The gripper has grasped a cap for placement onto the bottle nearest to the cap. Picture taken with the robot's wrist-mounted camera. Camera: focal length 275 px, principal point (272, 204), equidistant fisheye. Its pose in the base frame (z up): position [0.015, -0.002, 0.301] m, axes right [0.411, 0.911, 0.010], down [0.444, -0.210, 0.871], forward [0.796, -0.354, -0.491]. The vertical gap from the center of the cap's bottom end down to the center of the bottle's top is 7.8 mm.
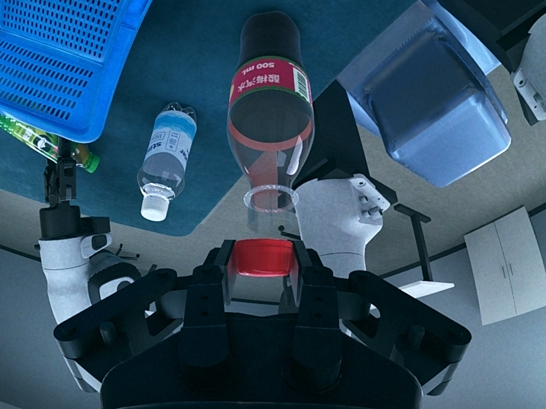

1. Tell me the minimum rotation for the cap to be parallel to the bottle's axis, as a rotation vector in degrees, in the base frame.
[-6, -12, 0]
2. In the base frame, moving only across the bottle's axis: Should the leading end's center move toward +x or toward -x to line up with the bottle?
-x
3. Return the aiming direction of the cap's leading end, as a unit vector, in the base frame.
[-0.20, 0.11, -0.97]
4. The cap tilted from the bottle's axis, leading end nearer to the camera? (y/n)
Yes
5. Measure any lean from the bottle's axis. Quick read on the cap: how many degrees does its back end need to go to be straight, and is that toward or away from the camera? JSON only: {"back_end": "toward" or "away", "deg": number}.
{"back_end": "toward", "deg": 13.1}
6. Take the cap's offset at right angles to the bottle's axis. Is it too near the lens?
No
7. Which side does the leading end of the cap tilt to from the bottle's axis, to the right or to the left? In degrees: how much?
Right, 0.6 degrees
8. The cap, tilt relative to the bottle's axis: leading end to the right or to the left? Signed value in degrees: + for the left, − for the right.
-0.6
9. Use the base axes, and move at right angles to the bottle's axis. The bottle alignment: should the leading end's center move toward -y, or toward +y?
+y
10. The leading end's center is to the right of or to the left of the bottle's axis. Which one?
Left
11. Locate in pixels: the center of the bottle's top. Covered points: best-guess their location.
(271, 227)
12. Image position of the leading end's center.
(263, 243)
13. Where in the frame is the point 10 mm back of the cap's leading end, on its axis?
(263, 261)
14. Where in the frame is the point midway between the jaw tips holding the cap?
(263, 260)
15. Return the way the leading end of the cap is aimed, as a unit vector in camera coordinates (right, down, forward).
[0.00, -0.96, 0.28]
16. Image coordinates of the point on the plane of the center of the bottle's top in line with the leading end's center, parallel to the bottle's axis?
(263, 230)
